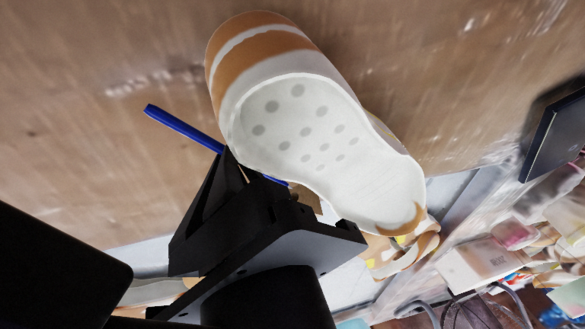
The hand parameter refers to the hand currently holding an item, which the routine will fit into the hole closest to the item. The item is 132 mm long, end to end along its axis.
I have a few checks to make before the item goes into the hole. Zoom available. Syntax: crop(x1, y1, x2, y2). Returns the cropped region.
crop(270, 140, 370, 240)
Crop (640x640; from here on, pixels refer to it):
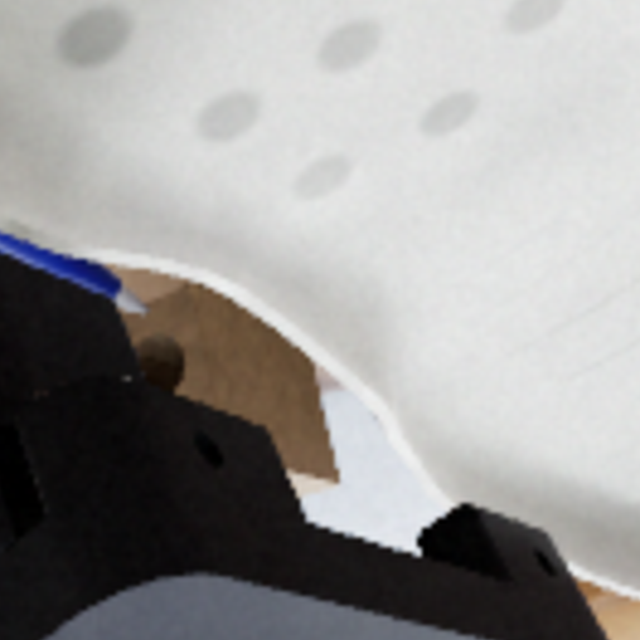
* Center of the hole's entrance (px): (155, 367)
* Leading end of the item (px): (145, 310)
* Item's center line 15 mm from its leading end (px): (75, 271)
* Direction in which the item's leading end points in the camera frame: [0.67, 0.43, 0.61]
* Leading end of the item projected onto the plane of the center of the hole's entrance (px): (153, 313)
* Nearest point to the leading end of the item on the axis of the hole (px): (147, 364)
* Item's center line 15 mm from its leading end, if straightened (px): (88, 288)
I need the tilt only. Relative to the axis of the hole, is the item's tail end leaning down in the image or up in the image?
Up
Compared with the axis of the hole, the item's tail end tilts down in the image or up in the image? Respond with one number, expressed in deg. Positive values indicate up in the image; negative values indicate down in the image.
7
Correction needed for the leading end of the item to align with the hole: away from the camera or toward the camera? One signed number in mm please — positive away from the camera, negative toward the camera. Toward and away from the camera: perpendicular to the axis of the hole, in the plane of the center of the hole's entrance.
-3.4
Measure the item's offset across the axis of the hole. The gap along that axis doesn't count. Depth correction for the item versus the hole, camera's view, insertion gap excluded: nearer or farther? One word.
nearer
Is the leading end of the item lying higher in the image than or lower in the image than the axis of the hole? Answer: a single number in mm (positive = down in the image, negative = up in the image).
-7.3
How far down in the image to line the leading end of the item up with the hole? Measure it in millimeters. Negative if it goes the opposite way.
7.3
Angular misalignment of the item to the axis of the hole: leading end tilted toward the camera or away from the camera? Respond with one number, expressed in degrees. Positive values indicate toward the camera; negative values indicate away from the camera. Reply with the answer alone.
14
